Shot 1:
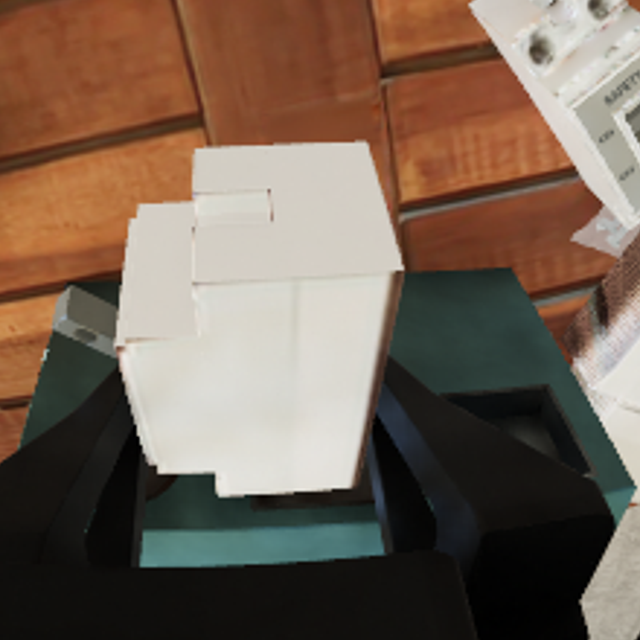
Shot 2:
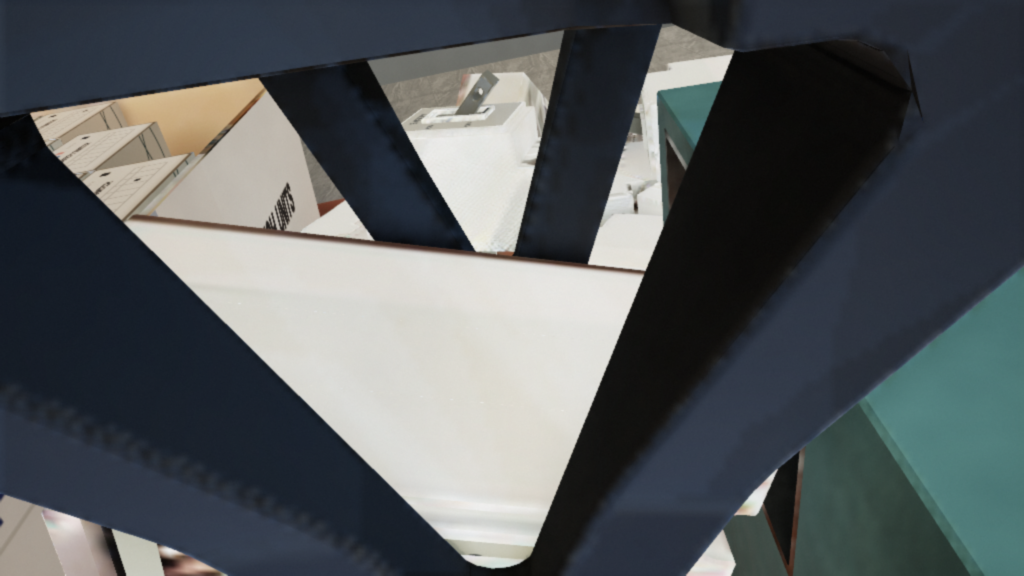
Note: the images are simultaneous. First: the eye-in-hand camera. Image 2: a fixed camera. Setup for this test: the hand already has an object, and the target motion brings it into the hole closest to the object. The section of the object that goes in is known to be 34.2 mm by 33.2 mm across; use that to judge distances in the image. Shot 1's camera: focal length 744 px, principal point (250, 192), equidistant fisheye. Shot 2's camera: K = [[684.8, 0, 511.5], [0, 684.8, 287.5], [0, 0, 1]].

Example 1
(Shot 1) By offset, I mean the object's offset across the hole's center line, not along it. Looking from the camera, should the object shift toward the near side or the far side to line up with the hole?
Far side

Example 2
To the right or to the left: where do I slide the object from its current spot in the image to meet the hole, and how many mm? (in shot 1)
To the right, 9.6 mm

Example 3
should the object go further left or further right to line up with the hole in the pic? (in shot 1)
further right

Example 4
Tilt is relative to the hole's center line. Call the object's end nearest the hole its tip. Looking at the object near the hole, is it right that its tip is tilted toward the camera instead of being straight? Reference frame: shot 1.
No

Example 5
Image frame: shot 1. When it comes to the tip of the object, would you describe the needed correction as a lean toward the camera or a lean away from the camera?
Toward

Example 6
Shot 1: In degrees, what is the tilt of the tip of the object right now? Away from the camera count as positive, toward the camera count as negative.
+16°
